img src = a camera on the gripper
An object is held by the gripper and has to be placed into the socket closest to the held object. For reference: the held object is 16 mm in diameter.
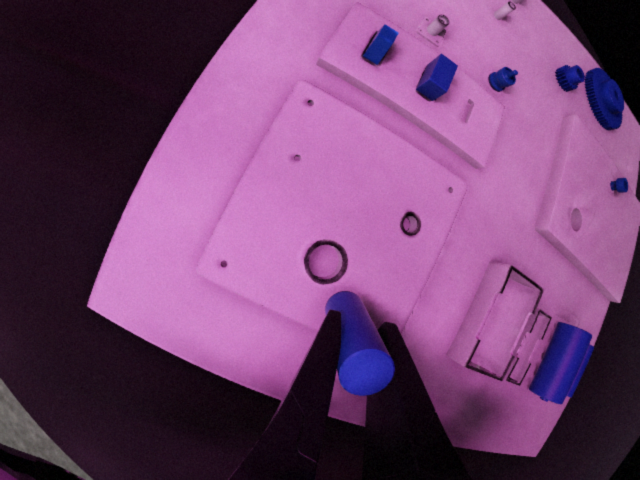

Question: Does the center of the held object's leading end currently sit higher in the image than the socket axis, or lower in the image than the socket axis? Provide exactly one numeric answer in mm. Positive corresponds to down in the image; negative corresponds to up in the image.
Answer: 16.3

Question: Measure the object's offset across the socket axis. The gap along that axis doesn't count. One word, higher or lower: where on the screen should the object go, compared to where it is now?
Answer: higher

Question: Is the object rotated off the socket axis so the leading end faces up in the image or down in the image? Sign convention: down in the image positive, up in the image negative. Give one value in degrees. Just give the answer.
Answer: -7.7

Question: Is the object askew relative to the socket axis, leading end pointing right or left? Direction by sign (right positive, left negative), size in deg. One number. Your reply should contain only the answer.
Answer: 8.1

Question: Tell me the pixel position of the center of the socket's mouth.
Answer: x=326, y=262

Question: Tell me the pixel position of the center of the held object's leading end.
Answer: x=344, y=308

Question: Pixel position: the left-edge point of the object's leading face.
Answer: x=324, y=308

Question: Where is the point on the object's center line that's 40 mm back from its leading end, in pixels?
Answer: x=361, y=357

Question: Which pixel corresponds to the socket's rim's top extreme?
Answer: x=326, y=244

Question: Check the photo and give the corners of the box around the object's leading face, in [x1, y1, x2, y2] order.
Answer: [324, 290, 363, 326]

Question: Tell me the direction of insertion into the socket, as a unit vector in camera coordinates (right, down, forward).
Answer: [-0.21, -0.05, 0.98]

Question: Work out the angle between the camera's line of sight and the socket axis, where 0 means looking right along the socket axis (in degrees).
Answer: 14.5 degrees

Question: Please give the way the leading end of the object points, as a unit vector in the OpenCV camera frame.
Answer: [-0.06, -0.18, 0.98]

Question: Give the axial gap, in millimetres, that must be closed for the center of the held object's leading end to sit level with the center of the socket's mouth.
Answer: Can't tell exactly from nearly end-on: about 25 to 43 mm. A look from the side would help.

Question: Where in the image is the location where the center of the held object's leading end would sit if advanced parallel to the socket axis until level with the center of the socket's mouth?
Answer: x=328, y=294

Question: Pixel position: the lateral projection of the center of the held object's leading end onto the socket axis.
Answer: x=341, y=269
